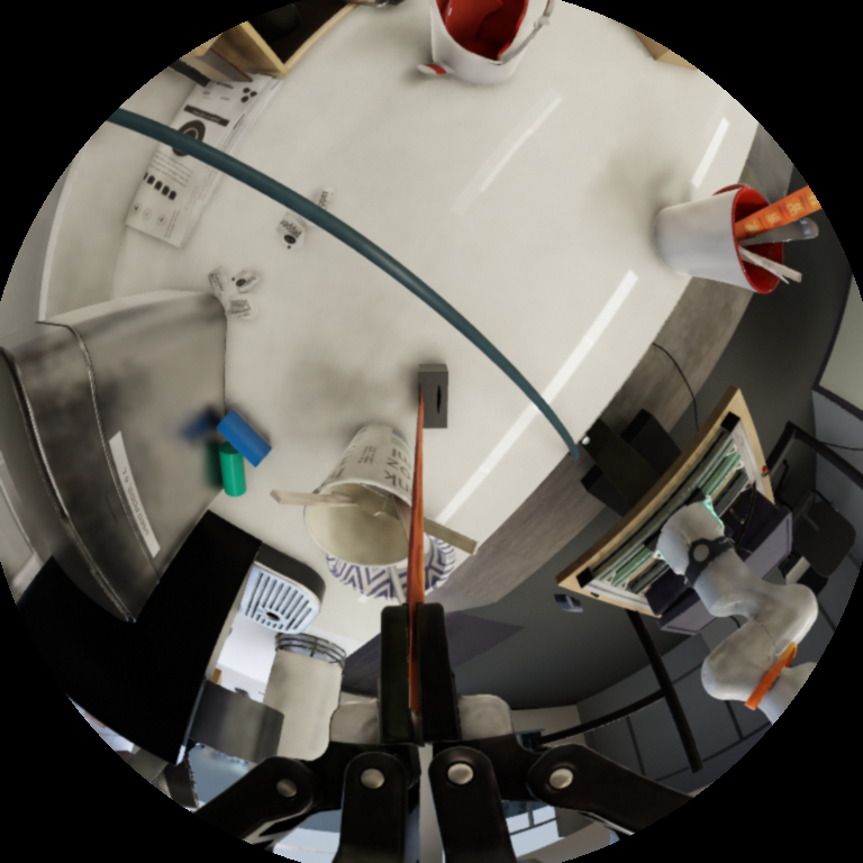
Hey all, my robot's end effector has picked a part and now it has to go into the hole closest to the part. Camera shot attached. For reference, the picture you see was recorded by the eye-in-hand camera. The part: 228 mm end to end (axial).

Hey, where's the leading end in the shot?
(421, 398)
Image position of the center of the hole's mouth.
(439, 400)
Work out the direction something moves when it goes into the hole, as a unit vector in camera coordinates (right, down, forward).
[-0.02, -0.45, 0.89]
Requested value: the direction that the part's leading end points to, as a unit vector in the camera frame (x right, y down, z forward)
[-0.02, -0.42, 0.91]
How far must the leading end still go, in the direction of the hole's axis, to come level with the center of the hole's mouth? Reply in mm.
Can't tell exactly from this far: roughly 0 to 22 mm. A closer look would settle it.
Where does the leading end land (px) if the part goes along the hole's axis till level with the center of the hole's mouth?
(421, 397)
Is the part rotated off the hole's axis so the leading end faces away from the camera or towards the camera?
Away
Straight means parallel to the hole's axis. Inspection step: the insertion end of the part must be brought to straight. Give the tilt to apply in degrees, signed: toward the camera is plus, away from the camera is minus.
2°
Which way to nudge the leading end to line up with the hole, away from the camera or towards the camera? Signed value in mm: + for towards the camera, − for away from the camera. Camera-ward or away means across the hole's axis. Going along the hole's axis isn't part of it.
-3.1
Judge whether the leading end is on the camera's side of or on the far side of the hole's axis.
Camera's side
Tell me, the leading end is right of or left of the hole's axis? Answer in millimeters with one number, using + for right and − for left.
-15.0
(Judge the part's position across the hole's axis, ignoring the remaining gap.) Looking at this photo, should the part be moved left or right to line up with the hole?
It should be moved right.
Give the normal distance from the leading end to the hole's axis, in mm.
15.3
